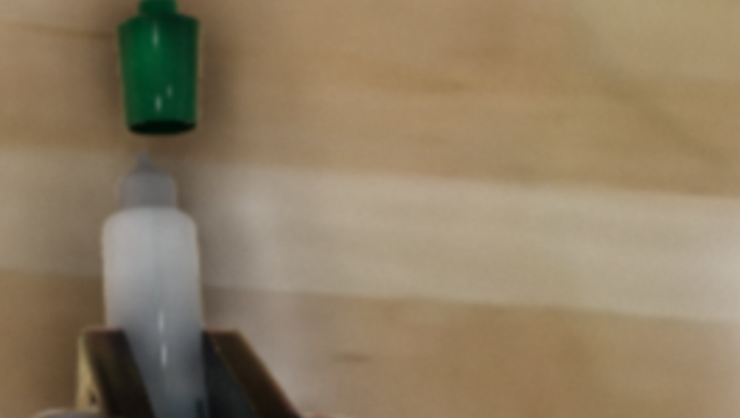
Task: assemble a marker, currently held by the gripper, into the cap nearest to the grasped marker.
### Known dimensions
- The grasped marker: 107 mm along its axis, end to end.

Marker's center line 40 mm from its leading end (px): [156, 349]
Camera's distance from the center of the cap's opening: 19.1 cm
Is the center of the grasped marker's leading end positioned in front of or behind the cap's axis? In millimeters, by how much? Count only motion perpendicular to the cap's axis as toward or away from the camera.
Hard to tell from this view: somewhere between 9 mm in front and 3 mm behind. I'd look again from closer, or from another side.
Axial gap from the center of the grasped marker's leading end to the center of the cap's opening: 6 mm
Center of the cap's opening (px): [161, 127]
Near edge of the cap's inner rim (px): [161, 119]
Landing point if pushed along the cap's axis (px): [142, 122]
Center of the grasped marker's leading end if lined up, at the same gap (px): [162, 155]
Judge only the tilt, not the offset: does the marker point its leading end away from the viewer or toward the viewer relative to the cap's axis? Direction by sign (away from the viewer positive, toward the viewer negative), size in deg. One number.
+14
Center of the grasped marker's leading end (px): [142, 151]
